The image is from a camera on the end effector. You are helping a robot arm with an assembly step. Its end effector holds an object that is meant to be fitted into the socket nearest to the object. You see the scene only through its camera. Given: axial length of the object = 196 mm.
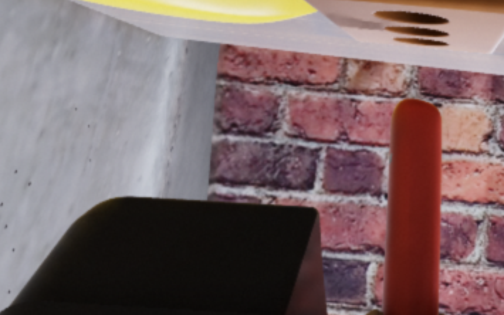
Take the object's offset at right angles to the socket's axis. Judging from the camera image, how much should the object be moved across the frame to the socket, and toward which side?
2.2 mm toward the left
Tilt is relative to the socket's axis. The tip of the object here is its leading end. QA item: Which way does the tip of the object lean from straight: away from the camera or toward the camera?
The tip leans 29° away from the camera.
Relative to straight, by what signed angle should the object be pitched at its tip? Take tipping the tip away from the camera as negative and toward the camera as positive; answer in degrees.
+29°
